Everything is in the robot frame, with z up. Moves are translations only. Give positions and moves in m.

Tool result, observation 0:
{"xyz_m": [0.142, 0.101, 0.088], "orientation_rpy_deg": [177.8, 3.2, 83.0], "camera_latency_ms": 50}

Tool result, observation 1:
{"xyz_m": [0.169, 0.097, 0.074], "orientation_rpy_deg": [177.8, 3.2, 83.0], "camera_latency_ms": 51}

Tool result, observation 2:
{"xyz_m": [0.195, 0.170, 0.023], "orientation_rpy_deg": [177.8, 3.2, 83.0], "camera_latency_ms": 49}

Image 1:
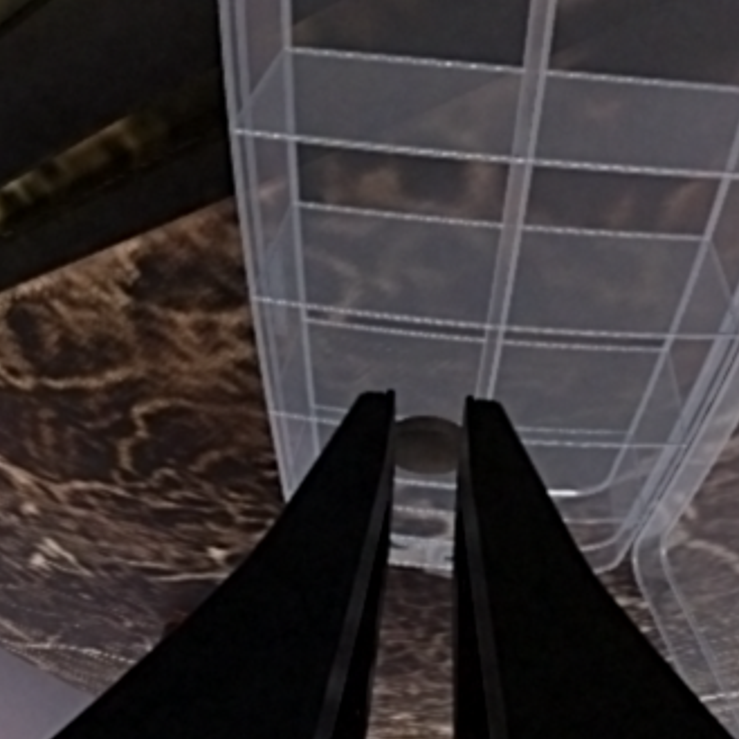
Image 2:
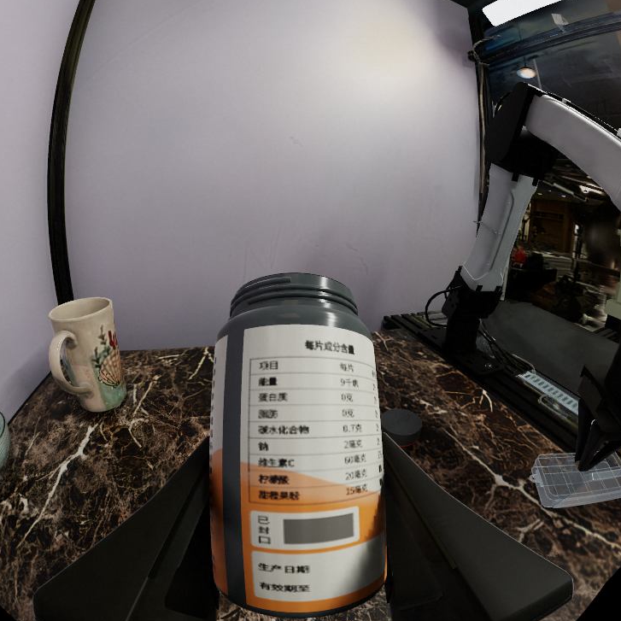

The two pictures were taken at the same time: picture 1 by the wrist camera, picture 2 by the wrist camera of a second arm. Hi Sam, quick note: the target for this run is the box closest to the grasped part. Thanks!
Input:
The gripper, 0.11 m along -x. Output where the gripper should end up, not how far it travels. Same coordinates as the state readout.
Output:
[0.085, 0.170, 0.023]
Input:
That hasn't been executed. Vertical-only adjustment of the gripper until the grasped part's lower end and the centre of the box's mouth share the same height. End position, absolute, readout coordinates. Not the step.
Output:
[0.195, 0.170, 0.022]
